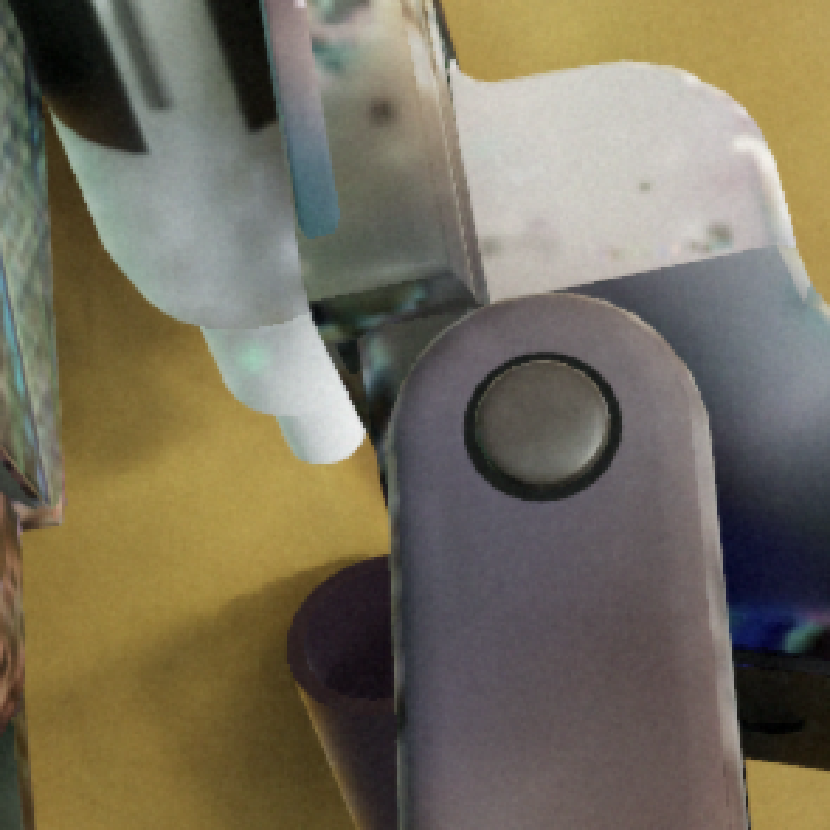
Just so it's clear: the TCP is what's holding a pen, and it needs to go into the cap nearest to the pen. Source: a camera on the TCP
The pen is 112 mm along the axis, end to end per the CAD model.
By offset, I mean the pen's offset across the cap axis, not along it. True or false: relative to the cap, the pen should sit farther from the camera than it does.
True

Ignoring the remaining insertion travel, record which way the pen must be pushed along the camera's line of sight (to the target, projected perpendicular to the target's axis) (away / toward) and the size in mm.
Away, 3.6 mm

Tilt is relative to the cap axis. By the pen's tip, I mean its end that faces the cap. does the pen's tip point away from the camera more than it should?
yes

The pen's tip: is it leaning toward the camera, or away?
away
